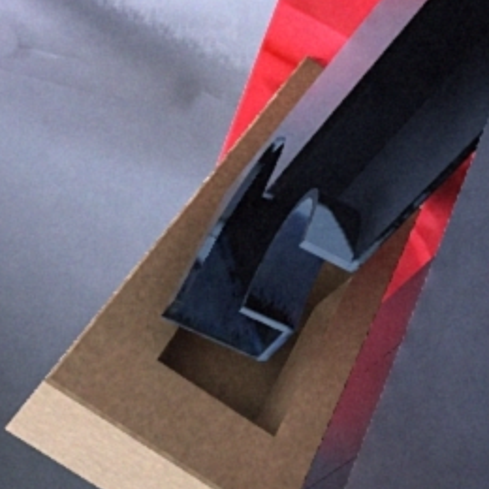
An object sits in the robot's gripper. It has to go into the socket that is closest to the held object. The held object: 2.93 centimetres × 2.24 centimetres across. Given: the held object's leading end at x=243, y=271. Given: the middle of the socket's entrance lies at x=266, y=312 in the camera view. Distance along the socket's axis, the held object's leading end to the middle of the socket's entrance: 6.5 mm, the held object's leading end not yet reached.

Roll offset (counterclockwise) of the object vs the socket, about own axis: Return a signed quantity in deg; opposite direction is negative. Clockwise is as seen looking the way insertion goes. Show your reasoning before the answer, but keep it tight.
Across its leading end, its midline runs from x=195, y=248 to x=288, y=293
Matched to the socket, that would run from x=199, y=242 to x=285, y=300
So it's rolled about 8° counterclockwise
Answer: 8

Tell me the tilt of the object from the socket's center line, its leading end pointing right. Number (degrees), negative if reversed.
-1

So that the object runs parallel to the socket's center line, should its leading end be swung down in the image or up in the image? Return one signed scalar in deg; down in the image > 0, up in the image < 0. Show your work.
Leading end at x=243, y=271
50 mm back along its center line: x=365, y=133
If it were straight, that would be at x=353, y=162
The difference has a component of 34.1 px up in the image
At about 4.91 px/mm, that's 34.1 / 4.91 = 6.9 mm
Its rear end leans asin(6.9 / 50) = 8° that way, so its leading end points down in the image
Answer: -8

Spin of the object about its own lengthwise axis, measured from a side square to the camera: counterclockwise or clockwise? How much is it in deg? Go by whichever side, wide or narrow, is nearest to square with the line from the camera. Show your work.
Across its leading end, its midline runs from x=195, y=248 to x=288, y=293
Square to the camera, that would run from x=205, y=235 to x=280, y=307
So it's rolled about 18° counterclockwise
Answer: 18° counterclockwise

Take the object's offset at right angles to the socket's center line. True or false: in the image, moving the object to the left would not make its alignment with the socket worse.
False

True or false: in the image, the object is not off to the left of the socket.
False

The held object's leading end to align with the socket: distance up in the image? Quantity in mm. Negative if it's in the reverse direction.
-3.7

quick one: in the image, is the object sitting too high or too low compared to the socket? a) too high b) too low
a

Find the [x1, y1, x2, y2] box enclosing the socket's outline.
[156, 209, 353, 437]

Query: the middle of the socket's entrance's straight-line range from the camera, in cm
18.0 cm

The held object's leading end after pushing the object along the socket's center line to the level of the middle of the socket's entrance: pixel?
x=231, y=283
